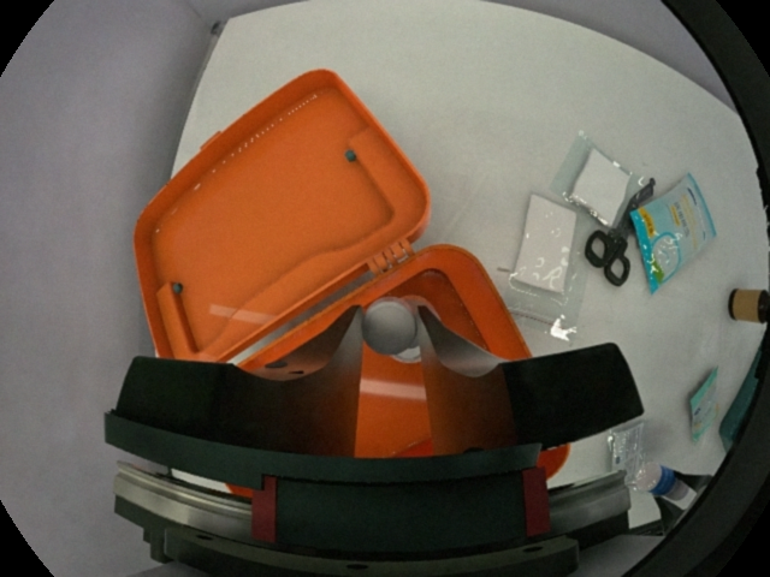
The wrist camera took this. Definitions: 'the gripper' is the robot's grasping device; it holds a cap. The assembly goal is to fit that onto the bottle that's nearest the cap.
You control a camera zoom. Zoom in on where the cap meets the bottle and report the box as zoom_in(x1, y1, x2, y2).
zoom_in(310, 260, 440, 390)
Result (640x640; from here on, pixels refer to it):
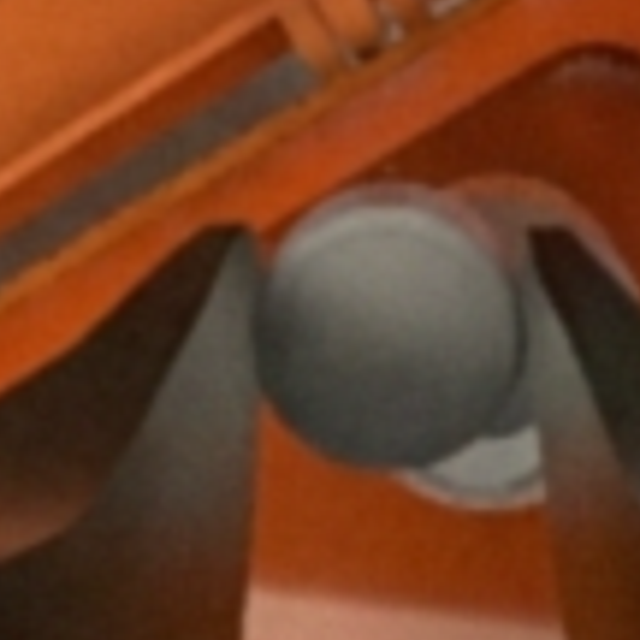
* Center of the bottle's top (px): (482, 406)
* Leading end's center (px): (391, 308)
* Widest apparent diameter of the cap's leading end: 252 px
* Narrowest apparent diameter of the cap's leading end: 246 px
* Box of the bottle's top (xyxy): [383, 308, 580, 500]
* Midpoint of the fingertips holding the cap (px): (379, 205)
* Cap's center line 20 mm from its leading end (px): (385, 342)
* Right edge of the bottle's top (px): (581, 406)
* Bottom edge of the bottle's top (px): (480, 501)
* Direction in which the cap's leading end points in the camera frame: [0.05, -0.06, 1.00]
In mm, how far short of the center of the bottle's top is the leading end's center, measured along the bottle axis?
Hard to tell from nearly end-on: about 0 to 13 mm. A side view would settle it.
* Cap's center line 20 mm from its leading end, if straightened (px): (373, 335)
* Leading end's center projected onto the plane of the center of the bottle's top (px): (397, 300)
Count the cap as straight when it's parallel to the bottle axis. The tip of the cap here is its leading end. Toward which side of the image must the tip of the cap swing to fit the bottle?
Right
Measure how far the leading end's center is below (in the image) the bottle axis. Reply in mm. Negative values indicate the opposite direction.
-12.3
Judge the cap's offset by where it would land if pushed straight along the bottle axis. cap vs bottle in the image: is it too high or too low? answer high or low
high
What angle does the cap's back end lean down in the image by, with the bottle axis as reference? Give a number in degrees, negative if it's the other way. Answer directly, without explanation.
2
